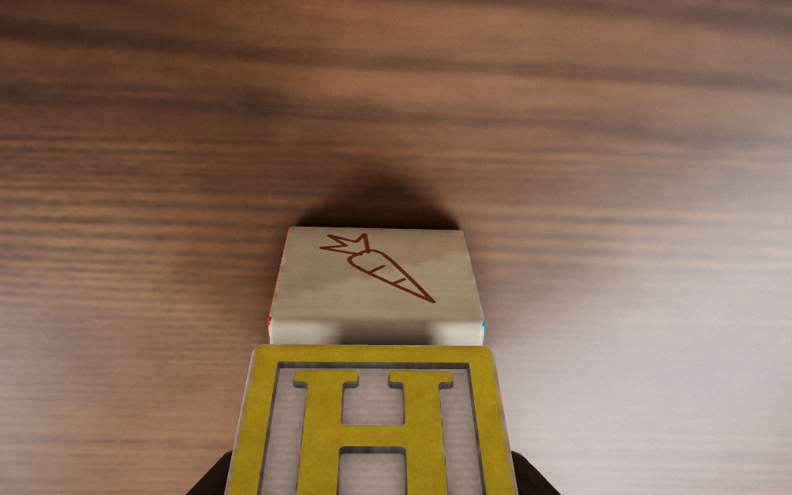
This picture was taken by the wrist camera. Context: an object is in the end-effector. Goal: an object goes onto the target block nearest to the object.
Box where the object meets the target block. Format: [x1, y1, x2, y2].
[150, 45, 600, 495]
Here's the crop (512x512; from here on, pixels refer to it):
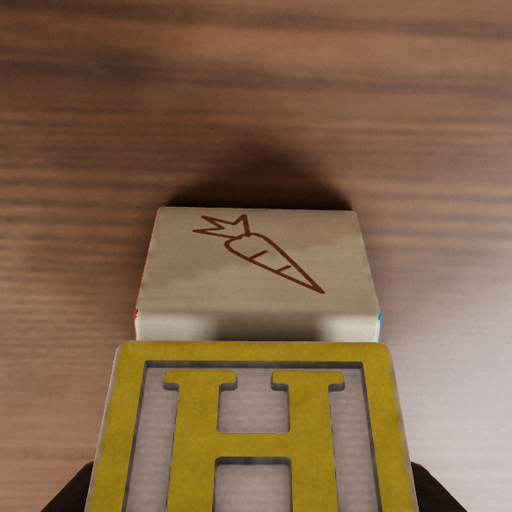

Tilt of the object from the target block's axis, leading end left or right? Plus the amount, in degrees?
Right, 1 deg

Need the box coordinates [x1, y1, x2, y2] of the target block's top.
[131, 310, 384, 502]

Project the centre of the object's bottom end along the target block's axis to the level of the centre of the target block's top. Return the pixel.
(253, 394)

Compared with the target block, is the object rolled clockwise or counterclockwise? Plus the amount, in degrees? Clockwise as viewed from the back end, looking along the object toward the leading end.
Counterclockwise, 1 deg

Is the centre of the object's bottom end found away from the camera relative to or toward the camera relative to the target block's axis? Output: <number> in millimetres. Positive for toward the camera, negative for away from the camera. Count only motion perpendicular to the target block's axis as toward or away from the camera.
+2.9

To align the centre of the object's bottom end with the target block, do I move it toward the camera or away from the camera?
Away

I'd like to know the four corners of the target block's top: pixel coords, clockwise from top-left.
(131, 310), (384, 315), (364, 502), (140, 500)

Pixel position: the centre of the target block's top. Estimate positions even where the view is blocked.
(255, 412)

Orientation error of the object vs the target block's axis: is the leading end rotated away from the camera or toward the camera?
Toward

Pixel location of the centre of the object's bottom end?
(253, 432)
